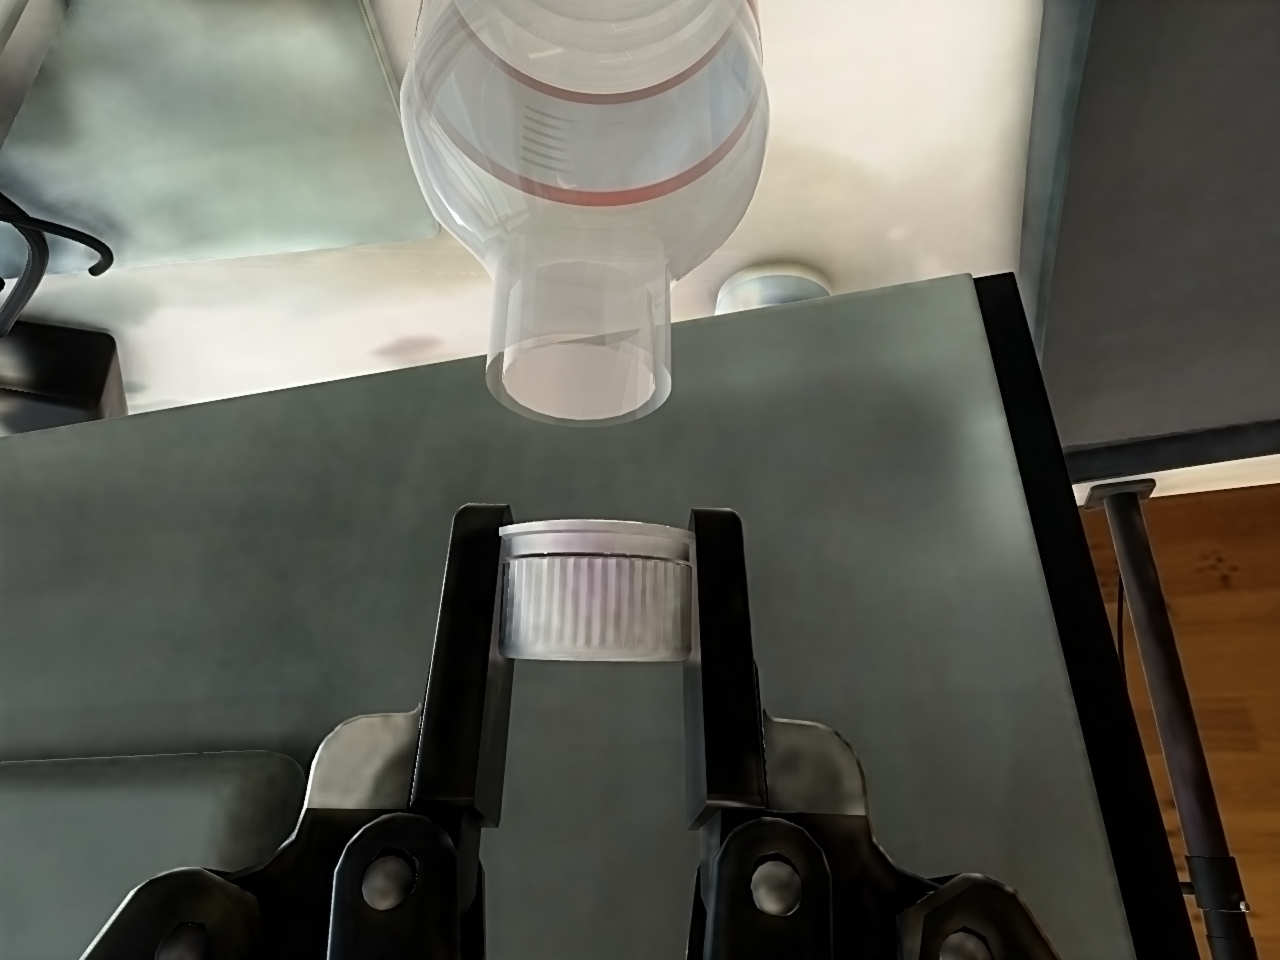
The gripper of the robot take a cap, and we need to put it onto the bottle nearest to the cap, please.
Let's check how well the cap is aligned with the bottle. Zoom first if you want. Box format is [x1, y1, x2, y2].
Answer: [360, 240, 810, 690]
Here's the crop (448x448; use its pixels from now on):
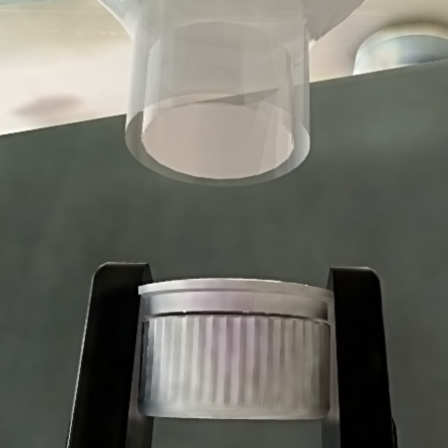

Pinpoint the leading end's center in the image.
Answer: (236, 291)

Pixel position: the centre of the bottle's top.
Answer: (218, 144)

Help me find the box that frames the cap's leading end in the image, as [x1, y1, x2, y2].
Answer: [133, 275, 338, 303]

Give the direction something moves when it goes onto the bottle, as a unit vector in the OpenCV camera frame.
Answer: [0.00, -0.92, 0.39]

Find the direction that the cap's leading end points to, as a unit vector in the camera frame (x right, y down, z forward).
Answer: [0.02, -0.98, 0.20]

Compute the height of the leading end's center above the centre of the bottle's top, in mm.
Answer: 22.7

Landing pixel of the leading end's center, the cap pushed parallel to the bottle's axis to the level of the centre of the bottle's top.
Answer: (240, 144)

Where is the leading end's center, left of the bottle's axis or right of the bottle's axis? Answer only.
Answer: right

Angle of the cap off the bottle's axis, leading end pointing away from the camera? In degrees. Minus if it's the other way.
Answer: -11.7

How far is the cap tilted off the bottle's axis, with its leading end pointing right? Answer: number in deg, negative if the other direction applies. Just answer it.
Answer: 0.2
